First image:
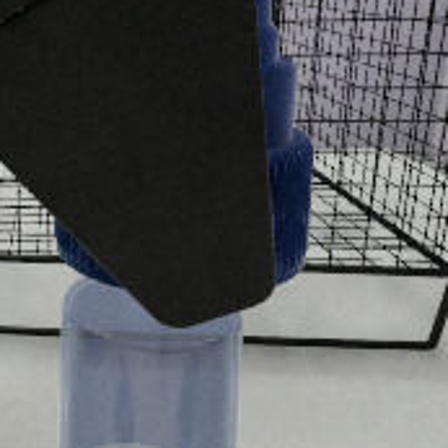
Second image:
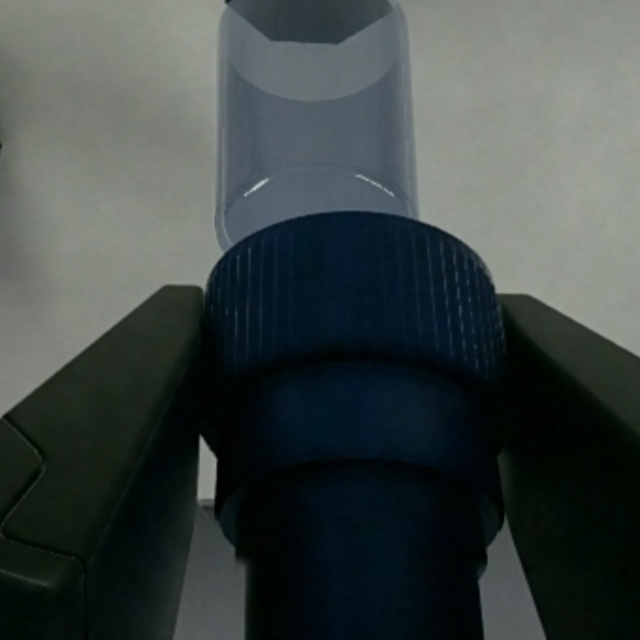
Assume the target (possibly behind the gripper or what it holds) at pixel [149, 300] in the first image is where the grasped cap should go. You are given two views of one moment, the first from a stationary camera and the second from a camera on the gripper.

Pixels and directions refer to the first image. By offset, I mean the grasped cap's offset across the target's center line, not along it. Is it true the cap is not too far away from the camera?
No

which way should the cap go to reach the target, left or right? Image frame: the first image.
left

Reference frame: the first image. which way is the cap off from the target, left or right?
right
